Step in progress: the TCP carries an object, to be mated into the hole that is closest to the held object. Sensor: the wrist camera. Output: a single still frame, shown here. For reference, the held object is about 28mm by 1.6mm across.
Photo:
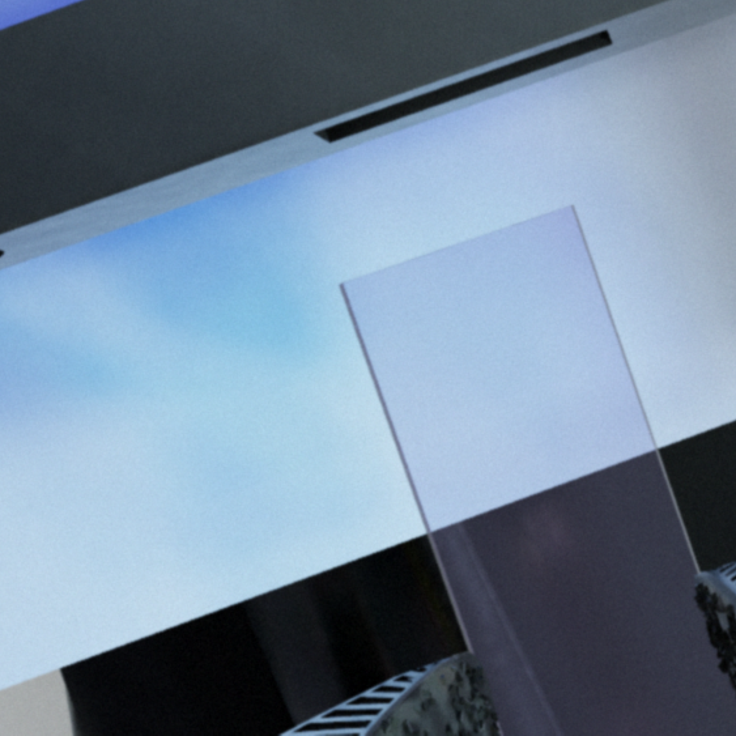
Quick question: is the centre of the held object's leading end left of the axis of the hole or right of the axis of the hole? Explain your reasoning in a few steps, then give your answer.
Leading end at (454, 244), hole at (464, 87)
Gap along the axis ≈ 15.0 mm
Pushed straight in, it lands at (414, 119)
Its miss has a component of 56.9 px left
Scale that way ≈ 9.06 px/mm
Offset = 56.9 / 9.06 = 6.3 mm
Answer: left
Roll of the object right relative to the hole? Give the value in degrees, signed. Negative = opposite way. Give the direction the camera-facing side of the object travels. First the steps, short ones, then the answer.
Across its leading end, its midline runs from (340, 283) to (572, 205)
Matched to the hole, that would run from (337, 285) to (573, 204)
So it's rolled about 6° left
Answer: -6
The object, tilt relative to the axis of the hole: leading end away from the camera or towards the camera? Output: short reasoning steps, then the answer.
If it were straight, the object would be seen about 81° from end-on
It's seen about 92° from end-on
Its rear end leans 92 - 81 = 11° away from the camera, so its leading end points towards the camera
Answer: towards
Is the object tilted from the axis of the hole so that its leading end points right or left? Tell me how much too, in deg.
left, 1 deg
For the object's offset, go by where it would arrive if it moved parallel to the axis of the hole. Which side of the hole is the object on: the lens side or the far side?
the far side
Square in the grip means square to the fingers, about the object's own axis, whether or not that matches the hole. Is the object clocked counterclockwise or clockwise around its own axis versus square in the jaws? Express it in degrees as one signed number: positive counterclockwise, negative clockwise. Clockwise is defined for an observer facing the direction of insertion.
6
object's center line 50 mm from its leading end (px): (600, 661)
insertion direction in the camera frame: [-0.31, -0.94, 0.13]
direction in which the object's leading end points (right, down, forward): [-0.33, -0.94, -0.06]
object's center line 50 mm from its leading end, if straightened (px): (595, 684)
